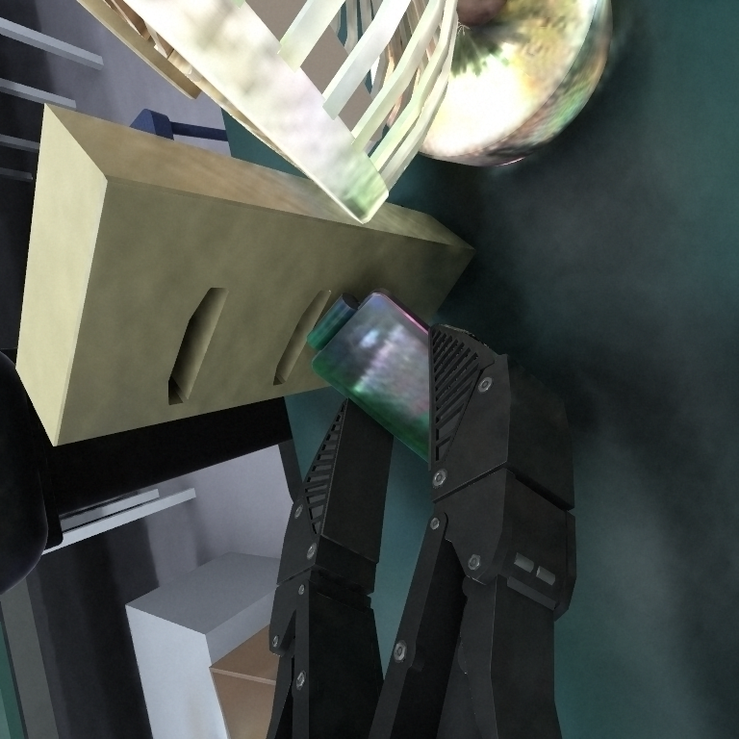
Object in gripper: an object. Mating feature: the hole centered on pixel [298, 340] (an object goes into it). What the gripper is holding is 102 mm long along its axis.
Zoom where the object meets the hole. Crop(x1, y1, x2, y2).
crop(220, 160, 530, 470)
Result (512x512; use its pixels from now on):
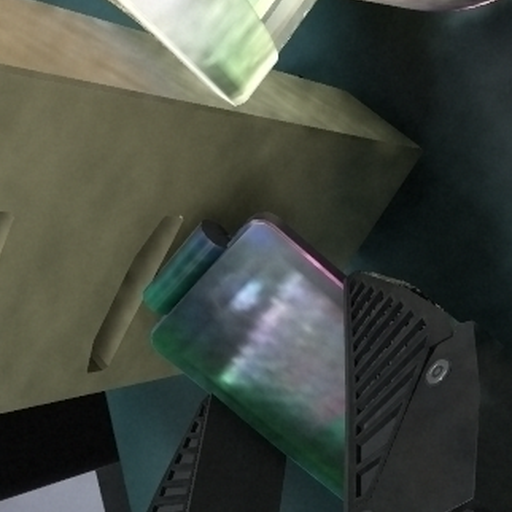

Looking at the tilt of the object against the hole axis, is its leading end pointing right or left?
left

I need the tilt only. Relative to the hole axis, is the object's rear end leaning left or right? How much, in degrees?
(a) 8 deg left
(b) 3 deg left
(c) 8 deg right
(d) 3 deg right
c

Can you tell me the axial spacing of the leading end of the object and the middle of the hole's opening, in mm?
6.0

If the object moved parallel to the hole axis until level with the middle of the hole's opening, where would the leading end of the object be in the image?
x=157, y=242

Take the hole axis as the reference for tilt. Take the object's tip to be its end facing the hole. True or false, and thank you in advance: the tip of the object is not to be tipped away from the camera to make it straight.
False

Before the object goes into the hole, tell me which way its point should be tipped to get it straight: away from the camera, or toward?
Away

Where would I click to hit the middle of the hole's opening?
x=128, y=299

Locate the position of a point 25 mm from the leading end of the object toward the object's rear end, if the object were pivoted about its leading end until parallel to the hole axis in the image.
x=237, y=324

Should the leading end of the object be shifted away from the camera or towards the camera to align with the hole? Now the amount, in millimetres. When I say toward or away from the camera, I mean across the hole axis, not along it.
10.0 mm away

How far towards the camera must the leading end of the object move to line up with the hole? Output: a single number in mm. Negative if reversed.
-10.0

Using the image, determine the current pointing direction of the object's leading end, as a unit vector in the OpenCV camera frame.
[-0.76, -0.63, -0.17]

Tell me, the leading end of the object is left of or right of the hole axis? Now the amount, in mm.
15.0 mm right

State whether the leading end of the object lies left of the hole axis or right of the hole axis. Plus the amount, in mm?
15.0 mm right

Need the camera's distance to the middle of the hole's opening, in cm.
19.1 cm
